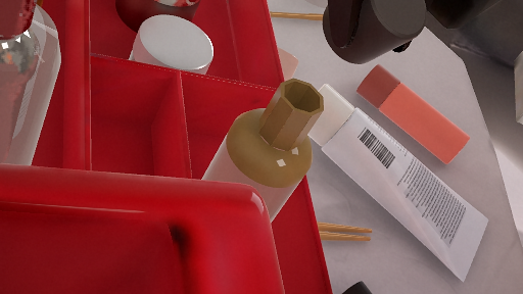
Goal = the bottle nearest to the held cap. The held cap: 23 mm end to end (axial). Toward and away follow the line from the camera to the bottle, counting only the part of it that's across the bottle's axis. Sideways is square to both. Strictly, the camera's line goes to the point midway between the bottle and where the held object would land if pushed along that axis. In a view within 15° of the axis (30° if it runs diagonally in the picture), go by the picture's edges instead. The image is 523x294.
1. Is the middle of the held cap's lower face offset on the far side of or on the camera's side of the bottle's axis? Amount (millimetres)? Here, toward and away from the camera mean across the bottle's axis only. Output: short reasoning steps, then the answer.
Lower end at (349,31), bottle at (302,96)
Gap along the axis ≈ 36.7 mm
Pushed straight on, it lands at (299,109)
Its miss has a component of 12.4 px towards the camera
Scale that way ≈ 1.83 px/mm
Offset = 12.4 / 1.83 = 6.8 mm
=> 6.8 mm to the camera's side

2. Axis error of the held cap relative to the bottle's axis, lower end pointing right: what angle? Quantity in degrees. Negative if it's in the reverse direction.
-19

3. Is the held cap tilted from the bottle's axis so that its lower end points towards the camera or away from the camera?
Away

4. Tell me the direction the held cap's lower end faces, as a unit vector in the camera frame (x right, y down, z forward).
[-0.52, 0.24, 0.82]

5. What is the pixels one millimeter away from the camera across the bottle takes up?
1.8
